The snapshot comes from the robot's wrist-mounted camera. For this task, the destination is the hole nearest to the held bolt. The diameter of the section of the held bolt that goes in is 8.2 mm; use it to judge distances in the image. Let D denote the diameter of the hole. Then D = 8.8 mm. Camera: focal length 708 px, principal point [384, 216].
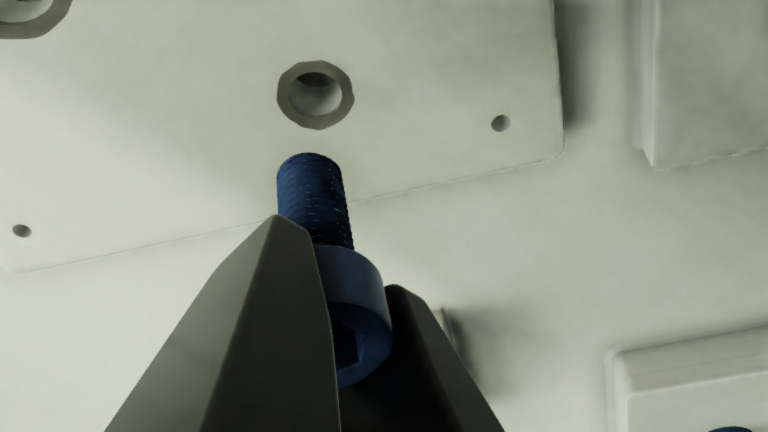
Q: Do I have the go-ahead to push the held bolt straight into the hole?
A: Not yet. Tilt the held bolt's tail end 5.3 degrees left and 3.6 degrees to the far side, pivoting on its leading end. Move the held bolt 6.7 mm to the far side. Then push it straight in.

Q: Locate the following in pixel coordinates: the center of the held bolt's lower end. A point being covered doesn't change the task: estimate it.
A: [309, 177]

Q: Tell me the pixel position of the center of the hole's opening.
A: [315, 95]

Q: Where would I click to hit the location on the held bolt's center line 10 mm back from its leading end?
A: [314, 227]

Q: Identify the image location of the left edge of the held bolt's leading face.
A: [275, 177]

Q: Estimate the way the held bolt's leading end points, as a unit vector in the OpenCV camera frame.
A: [-0.14, -0.62, 0.77]

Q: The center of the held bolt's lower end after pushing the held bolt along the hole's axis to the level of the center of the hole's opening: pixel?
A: [315, 59]

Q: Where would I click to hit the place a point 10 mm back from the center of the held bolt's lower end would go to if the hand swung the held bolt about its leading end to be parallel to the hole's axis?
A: [306, 231]

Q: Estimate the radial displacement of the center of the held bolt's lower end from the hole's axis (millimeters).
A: 6.7
